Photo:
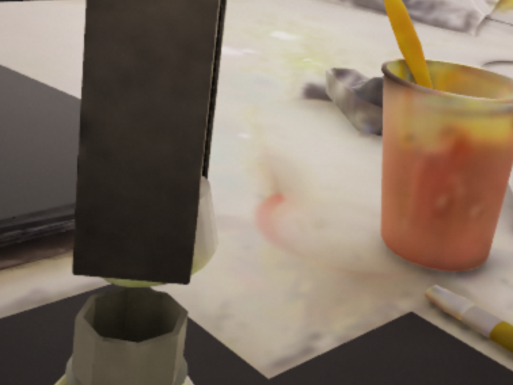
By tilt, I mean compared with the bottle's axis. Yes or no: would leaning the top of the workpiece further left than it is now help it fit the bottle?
no
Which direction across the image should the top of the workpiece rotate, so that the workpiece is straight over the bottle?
Right
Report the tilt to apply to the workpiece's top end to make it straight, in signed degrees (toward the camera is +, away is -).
+2°
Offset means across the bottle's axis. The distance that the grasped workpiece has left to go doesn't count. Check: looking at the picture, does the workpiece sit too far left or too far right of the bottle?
Too far right
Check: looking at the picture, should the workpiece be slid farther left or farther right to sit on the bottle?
Farther left
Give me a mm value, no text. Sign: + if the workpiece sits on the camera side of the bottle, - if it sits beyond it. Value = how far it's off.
-13.9
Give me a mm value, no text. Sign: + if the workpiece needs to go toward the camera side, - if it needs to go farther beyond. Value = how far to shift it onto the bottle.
13.9
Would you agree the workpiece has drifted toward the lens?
No
